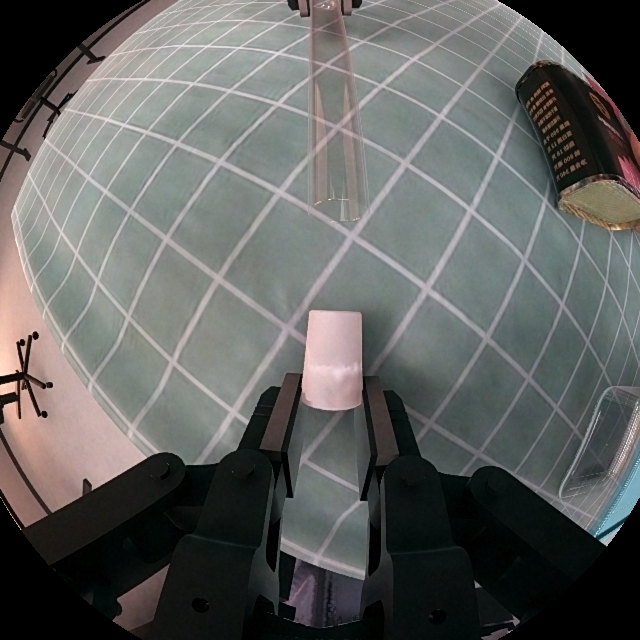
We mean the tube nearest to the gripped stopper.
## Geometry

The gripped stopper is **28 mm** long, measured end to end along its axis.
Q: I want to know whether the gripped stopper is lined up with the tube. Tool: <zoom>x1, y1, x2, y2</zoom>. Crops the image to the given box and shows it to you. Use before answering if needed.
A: <zoom>170, 150, 480, 460</zoom>
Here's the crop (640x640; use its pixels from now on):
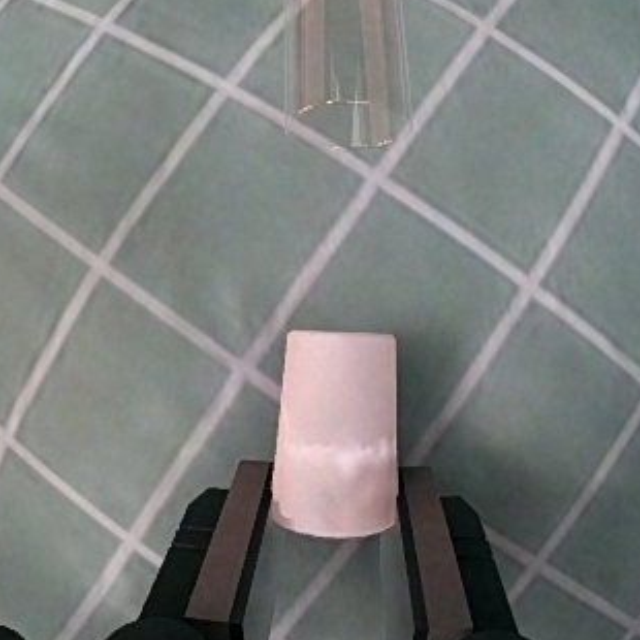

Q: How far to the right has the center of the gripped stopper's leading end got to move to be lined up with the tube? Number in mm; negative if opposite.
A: 1.8

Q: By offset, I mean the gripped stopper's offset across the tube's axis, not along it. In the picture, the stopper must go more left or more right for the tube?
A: More right

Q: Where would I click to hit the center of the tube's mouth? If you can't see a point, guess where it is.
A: (348, 130)

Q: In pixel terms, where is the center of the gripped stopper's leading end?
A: (341, 332)

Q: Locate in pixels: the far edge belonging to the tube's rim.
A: (348, 150)

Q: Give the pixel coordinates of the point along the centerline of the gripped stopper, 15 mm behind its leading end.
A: (337, 433)

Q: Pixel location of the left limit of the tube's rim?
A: (290, 132)

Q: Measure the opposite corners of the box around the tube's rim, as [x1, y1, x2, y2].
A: [290, 106, 407, 150]

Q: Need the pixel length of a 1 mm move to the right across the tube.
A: 6.5

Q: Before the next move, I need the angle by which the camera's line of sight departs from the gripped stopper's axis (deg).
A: 89

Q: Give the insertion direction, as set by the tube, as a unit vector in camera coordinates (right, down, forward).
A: [-0.02, -1.00, -0.03]

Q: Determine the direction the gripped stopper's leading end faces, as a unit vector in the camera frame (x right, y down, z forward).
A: [0.04, -1.00, -0.02]

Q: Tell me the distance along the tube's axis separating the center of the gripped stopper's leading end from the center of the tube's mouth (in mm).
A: 31.3

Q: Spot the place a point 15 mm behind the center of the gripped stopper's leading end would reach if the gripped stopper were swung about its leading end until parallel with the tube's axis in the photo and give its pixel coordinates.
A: (342, 433)
